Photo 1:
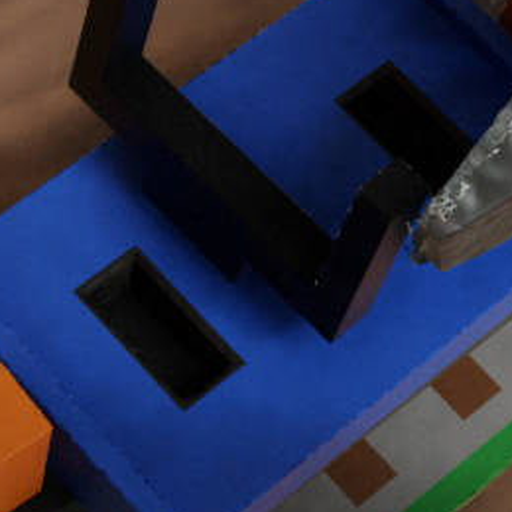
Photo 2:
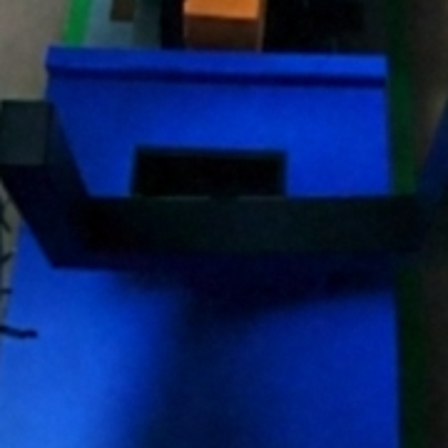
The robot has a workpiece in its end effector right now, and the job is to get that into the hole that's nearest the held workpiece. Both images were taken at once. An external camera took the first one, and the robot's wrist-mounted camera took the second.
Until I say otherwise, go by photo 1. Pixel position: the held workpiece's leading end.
(203, 229)

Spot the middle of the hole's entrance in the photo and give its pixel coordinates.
(159, 327)

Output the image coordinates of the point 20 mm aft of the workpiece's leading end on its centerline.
(230, 156)

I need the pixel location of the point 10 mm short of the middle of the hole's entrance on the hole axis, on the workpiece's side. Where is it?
(167, 295)

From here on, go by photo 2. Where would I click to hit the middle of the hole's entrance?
(208, 181)

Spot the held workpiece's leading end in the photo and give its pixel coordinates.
(252, 266)

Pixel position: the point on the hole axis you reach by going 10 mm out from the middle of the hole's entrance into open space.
(206, 149)

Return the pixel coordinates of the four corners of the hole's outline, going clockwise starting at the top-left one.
(140, 150), (280, 156), (278, 212), (134, 206)

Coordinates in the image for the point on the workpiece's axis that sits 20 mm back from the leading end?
(251, 216)

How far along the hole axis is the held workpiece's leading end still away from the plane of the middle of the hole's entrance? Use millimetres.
1.7 mm

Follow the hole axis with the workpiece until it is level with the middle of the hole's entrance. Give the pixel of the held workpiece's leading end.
(251, 271)

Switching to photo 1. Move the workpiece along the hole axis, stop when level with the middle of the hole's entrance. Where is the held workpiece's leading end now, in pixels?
(201, 235)

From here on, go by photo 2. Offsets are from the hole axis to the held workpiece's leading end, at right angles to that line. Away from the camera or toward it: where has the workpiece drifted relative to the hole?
Toward it

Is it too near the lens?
Yes

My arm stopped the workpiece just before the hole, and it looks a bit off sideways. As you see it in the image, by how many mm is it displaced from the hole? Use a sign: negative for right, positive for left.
-6.1 mm

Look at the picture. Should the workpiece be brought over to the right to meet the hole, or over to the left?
left

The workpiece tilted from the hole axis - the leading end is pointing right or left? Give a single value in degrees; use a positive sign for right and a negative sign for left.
1

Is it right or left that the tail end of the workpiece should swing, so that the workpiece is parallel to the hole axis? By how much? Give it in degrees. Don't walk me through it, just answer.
1° right

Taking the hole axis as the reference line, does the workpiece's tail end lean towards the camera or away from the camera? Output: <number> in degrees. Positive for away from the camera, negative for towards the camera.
-4

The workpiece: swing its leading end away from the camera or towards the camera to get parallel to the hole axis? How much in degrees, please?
4° towards

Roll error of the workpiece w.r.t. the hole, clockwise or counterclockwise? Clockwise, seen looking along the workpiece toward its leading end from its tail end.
counterclockwise

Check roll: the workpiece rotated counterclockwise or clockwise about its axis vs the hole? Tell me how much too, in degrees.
2° counterclockwise

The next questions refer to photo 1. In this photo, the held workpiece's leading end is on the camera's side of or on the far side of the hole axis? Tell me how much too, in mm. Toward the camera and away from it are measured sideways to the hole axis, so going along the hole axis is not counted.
16.1 mm to the far side

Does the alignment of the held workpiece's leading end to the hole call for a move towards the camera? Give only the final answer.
yes

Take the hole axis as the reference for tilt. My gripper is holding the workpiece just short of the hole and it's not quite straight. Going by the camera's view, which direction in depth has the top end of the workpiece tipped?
Away from the camera

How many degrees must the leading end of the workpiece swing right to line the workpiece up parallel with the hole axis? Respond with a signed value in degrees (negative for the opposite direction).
3

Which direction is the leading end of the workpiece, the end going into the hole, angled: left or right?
left
